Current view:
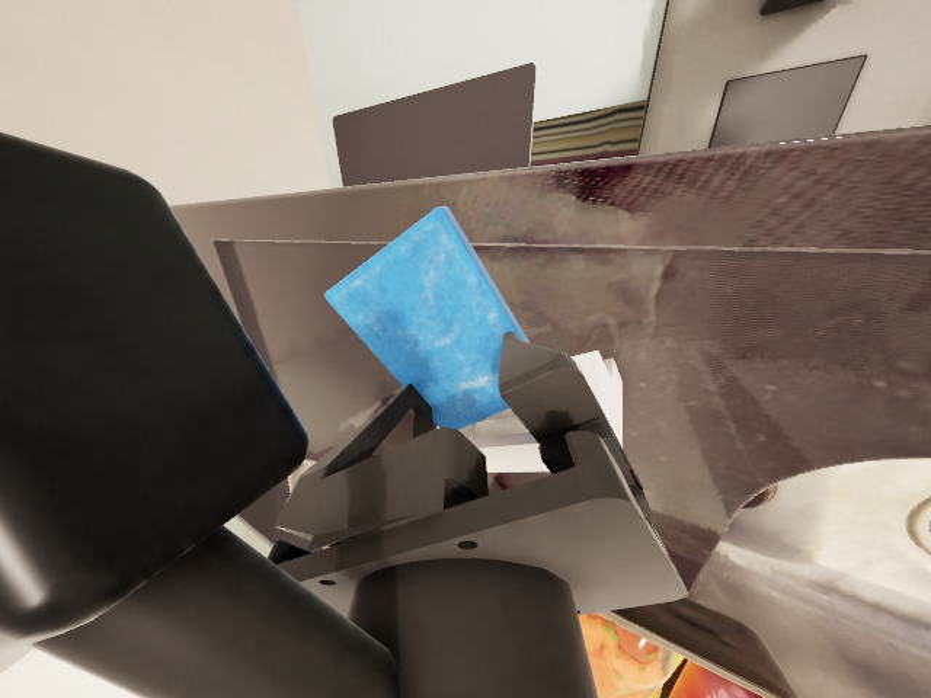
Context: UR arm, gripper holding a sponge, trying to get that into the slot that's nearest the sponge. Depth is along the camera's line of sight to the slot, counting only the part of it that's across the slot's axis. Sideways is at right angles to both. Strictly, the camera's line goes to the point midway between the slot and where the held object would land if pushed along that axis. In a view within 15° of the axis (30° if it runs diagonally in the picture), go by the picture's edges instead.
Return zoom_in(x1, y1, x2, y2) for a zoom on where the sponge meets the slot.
zoom_in(280, 90, 650, 460)
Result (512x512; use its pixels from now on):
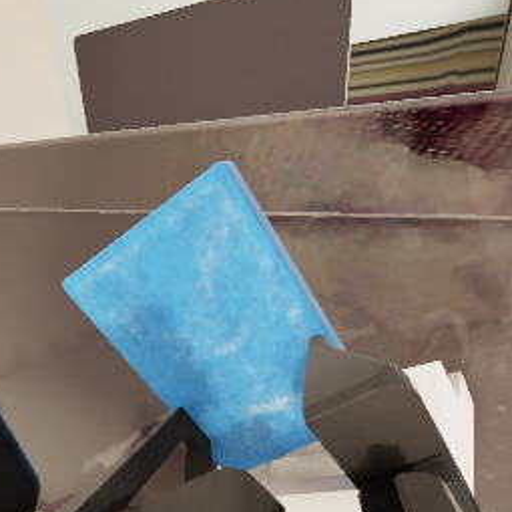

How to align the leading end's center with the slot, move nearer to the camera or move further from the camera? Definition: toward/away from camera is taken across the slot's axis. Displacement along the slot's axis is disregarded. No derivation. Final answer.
Further

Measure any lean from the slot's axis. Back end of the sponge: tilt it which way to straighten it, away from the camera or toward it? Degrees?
Toward the camera, 4.5°

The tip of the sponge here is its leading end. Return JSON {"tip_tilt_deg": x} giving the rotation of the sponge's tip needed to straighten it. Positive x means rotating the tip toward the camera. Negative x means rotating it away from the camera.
{"tip_tilt_deg": -4.5}

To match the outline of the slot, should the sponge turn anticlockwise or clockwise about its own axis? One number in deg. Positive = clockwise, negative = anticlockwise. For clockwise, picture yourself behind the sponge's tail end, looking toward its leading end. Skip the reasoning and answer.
17.7

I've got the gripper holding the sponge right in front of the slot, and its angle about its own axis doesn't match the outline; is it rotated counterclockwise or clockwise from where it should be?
It's rotated 17.7° counterclockwise from where it should be.

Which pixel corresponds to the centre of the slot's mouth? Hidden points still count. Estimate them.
[313, 454]

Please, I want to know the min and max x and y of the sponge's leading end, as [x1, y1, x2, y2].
[230, 389, 378, 480]

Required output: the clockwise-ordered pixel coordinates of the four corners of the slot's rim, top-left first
[256, 443], [395, 419], [392, 469], [242, 484]

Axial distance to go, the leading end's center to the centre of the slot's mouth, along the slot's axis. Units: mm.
15.7 mm

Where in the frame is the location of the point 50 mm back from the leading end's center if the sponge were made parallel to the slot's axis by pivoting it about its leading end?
[235, 355]

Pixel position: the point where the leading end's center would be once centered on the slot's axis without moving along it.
[296, 433]

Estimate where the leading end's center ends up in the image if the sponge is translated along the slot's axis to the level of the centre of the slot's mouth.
[315, 456]
